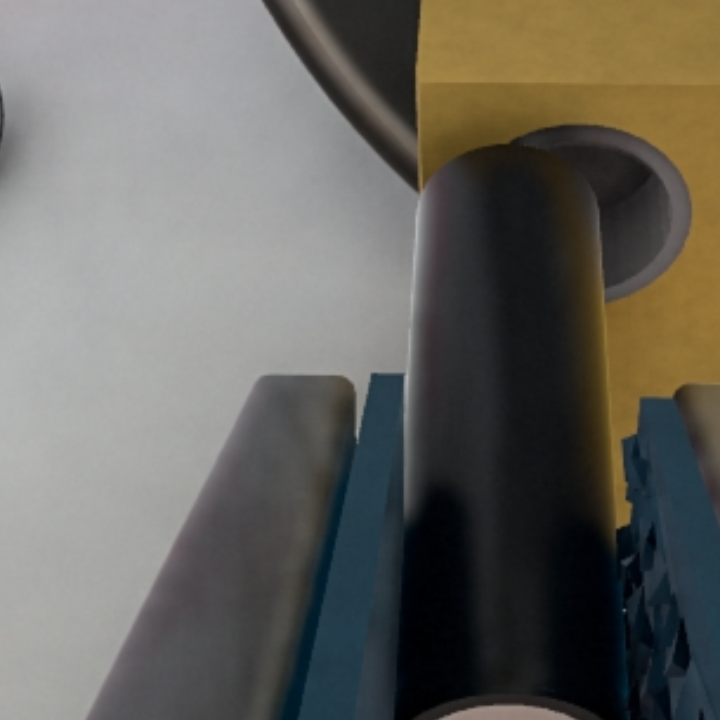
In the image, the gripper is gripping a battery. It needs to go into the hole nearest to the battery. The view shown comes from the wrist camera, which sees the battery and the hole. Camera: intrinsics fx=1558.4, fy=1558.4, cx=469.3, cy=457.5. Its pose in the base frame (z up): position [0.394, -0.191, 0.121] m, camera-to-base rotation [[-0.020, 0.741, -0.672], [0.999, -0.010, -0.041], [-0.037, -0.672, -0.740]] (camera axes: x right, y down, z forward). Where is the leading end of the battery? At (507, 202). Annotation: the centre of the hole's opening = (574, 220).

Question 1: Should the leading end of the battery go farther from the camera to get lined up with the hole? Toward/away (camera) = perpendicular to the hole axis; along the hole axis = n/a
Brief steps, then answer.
Leading end at (507, 202), hole at (574, 220)
Gap along the axis ≈ 1.0 mm
Pushed straight in, it lands at (507, 194)
Its miss has a component of 27.9 px closer to the camera
Scale that way ≈ 9.89 px/mm
Offset = 27.9 / 9.89 = 2.8 mm
Answer: Yes
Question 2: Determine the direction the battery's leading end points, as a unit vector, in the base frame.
[-1.00, 0.00, 0.00]
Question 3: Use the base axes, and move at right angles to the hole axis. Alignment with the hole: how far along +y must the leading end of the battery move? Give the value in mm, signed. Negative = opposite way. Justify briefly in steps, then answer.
Move right ≈ 5.3 mm, along [0.00, 1.00, 0.01]
Move farther from the camera ≈ 2.8 mm, along [0.00, 0.01, -1.00]
y: 5.3 × 1.0 + 2.8 × 0.01 = 5.3 mm
Answer: +5.3
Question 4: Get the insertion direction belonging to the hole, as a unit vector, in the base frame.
[-1.00, 0.00, 0.00]
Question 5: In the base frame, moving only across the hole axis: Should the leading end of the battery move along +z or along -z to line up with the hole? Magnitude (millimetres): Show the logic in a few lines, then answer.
Move right ≈ 5.3 mm, along [0.00, 1.00, 0.01]
Move farther from the camera ≈ 2.8 mm, along [0.00, 0.01, -1.00]
z: 5.3 × 0.01 + 2.8 × -1.0 = -2.7 mm
Answer: -z, 2.7 mm
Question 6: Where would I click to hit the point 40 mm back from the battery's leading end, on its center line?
(507, 611)
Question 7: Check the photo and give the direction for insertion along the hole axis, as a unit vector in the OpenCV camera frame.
[0.02, -0.74, 0.67]
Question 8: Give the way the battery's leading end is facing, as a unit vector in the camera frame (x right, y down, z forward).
[0.02, -0.74, 0.67]
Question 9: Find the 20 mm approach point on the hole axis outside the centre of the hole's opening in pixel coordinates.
(581, 398)
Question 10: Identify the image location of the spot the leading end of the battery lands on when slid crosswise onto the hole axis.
(574, 228)
